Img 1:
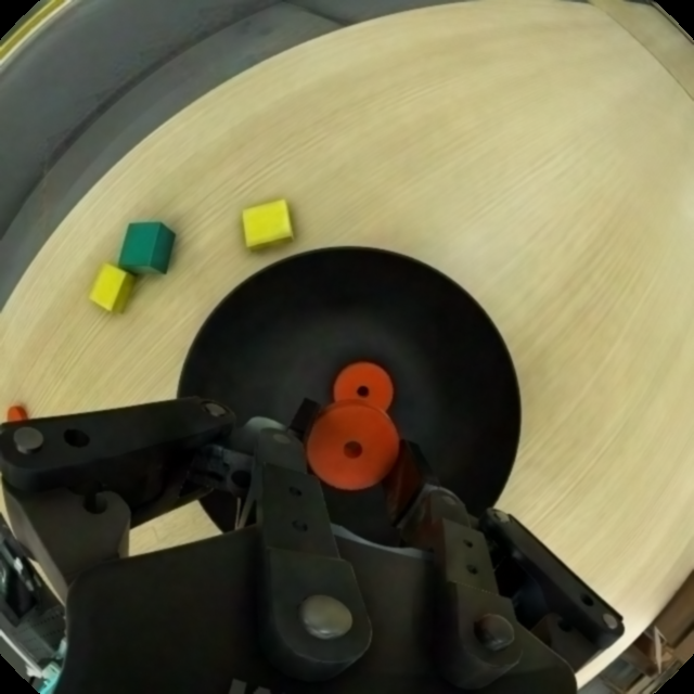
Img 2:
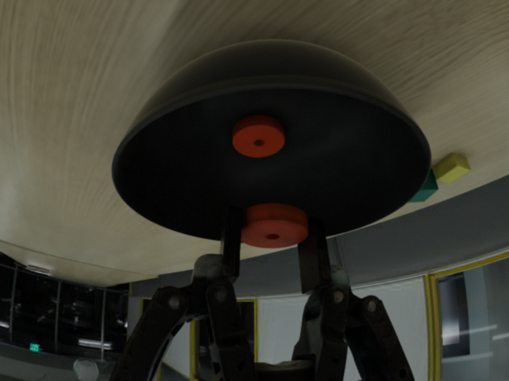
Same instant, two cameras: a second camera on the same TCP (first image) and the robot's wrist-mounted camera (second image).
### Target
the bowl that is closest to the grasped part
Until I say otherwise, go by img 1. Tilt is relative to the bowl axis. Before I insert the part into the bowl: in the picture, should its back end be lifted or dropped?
Lifted

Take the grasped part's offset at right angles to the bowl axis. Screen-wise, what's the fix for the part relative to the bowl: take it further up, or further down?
Take it further up on the screen.

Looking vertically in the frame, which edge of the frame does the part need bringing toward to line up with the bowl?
The top edge

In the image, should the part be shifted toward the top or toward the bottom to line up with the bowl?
Toward the top
